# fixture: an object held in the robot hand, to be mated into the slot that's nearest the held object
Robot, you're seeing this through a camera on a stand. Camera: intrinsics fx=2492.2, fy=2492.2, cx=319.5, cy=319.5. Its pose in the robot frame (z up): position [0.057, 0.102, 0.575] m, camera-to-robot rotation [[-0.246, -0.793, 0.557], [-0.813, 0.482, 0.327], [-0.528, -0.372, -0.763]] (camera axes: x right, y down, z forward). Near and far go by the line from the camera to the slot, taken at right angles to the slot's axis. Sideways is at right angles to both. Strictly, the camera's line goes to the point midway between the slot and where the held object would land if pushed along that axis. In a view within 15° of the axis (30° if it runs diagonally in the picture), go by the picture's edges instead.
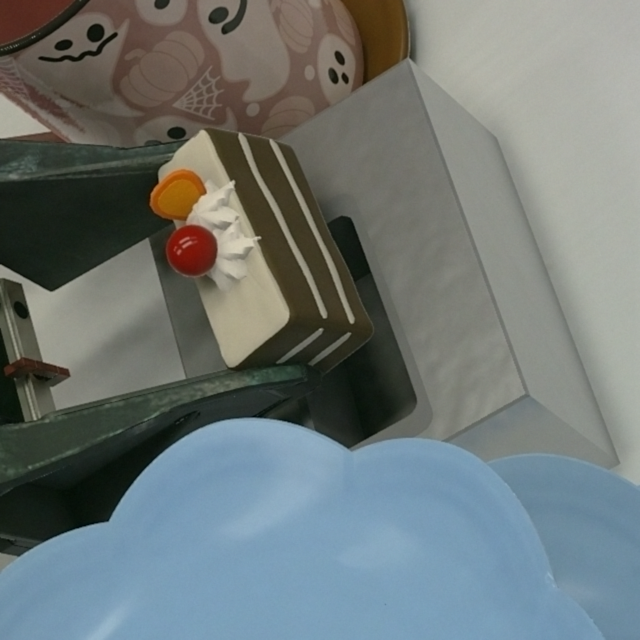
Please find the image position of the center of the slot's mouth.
(339, 333)
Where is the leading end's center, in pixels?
(306, 262)
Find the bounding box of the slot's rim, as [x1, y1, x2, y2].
[264, 207, 420, 463]
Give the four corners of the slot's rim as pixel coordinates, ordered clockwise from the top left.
(264, 261), (353, 207), (420, 408), (324, 463)
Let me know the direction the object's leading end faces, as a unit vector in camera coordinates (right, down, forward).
[0.66, 0.12, 0.74]
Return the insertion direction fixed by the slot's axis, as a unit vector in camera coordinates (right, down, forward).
[0.53, 0.37, 0.76]
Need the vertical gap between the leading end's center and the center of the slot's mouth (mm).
9.2
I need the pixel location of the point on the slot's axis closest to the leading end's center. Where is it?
(321, 320)
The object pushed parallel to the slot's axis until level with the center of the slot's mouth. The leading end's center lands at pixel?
(323, 275)
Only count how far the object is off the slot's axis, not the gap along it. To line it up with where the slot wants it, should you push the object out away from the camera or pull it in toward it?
Pull in
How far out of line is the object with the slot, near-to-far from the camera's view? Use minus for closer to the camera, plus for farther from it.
+16.6 mm
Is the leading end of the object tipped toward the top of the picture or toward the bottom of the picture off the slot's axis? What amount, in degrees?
17° up
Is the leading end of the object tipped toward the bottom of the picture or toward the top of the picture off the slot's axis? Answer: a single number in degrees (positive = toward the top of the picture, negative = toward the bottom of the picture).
17
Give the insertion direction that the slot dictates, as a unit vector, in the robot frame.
[0.00, 0.00, -1.00]
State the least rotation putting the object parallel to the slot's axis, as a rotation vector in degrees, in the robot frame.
[14, 9, 0]
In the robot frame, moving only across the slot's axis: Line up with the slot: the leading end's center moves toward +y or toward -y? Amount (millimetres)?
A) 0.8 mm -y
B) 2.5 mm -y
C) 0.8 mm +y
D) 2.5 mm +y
C
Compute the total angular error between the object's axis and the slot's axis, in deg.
17
